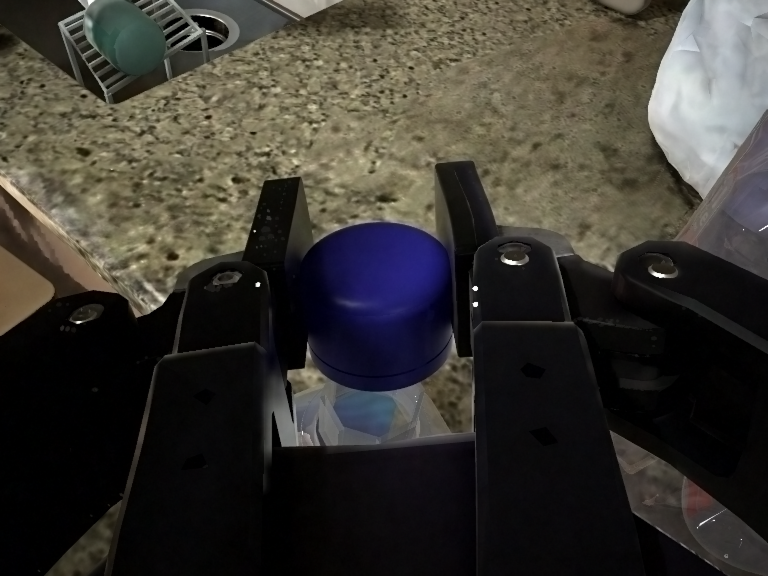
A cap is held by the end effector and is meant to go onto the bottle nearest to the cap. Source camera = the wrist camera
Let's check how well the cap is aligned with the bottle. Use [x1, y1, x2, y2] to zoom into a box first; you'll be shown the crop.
[220, 210, 510, 500]
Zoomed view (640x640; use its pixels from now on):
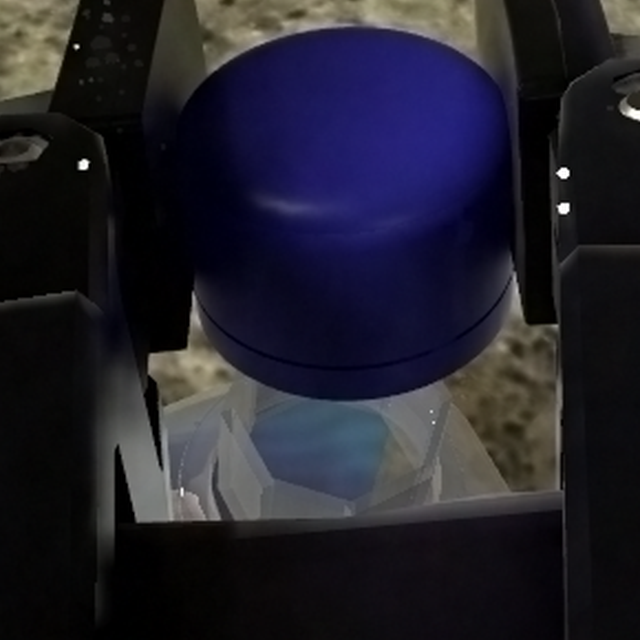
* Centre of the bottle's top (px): (338, 405)
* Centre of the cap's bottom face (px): (355, 285)
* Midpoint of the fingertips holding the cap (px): (336, 16)
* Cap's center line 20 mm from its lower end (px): (340, 108)
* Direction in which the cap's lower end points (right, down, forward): [0.06, 0.79, 0.61]
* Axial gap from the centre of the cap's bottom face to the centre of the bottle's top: 19.2 mm
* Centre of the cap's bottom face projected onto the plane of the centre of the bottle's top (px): (337, 386)
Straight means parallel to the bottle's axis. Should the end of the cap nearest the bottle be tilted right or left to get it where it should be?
left
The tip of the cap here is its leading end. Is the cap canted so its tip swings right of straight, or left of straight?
Right
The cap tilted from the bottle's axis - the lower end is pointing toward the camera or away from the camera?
Toward
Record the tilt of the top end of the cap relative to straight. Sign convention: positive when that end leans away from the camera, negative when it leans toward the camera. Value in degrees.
13°
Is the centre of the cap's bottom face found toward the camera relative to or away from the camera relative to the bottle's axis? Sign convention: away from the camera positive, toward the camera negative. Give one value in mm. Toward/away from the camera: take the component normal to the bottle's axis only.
2.1
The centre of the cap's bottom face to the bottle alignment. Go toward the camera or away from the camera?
Toward
